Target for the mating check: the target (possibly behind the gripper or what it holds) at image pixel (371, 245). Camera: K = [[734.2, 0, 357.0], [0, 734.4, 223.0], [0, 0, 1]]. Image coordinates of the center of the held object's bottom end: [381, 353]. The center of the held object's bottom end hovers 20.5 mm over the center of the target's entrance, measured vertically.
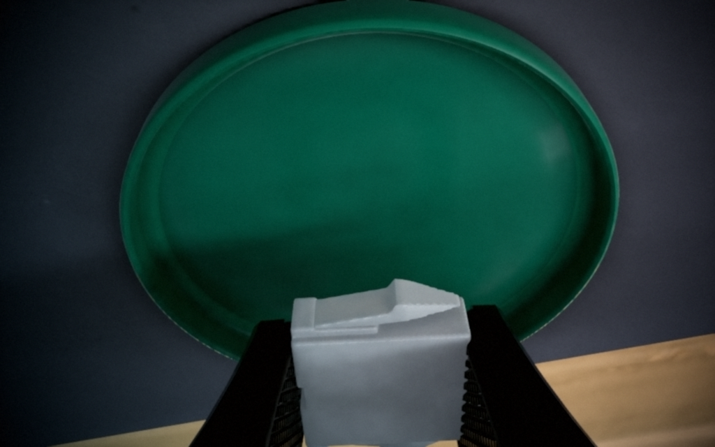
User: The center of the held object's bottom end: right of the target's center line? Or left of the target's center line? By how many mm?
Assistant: Right, 0.4 mm
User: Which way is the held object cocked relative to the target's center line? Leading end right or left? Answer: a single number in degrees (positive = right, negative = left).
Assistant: 1
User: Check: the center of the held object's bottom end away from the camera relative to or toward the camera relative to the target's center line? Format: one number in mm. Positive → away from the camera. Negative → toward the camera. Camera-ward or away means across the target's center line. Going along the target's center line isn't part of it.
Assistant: 4.3
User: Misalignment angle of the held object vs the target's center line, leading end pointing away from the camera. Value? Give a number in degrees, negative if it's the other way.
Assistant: 12
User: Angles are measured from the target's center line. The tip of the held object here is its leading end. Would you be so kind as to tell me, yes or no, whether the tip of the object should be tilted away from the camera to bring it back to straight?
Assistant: No
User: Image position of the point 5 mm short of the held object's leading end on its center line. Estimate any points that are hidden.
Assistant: [382, 374]
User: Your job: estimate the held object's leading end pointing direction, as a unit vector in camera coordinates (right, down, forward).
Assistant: [-0.01, -0.53, 0.85]
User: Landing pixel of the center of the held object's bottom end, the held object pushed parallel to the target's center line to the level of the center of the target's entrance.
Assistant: [374, 261]
